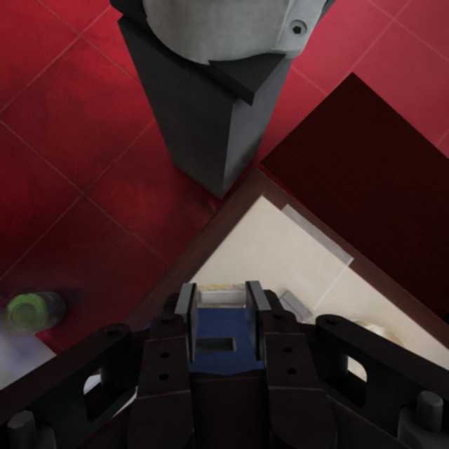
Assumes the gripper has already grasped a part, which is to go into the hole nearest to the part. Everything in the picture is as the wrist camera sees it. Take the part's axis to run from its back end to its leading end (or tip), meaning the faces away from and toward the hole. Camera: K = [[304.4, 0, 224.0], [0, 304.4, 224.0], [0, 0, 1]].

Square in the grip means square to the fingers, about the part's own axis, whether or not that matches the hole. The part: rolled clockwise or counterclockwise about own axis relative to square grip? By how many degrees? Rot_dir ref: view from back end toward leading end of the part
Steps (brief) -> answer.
Across its leading end, its midline runs from x=197, y=306 to x=243, y=304
Square in the fingers, that would run from x=197, y=306 to x=244, y=304
So it's rolled about 2° counterclockwise
Answer: Counterclockwise, 2°

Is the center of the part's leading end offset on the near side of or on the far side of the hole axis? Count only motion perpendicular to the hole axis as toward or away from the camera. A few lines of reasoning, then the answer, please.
Leading end at x=220, y=305, hole at x=207, y=344
Gap along the axis ≈ 34.4 mm
Pushed straight in, it lands at x=220, y=355
Its miss has a component of 11.0 px to the near side
Scale that way ≈ 1.3 px/mm
Offset = 11.0 / 1.3 = 8.5 mm
Answer: Near side
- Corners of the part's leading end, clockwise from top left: x=197, y=302, x=243, y=300, x=244, y=308, x=197, y=310
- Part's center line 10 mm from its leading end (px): x=220, y=289
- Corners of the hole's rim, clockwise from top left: x=181, y=338, x=232, y=337, x=233, y=350, x=180, y=352
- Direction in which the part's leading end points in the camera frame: [0.00, 0.91, 0.41]
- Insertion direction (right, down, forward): [-0.01, 0.93, 0.37]
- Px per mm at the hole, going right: 1.7
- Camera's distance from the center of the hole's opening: 19.5 cm
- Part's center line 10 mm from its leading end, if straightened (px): x=220, y=289
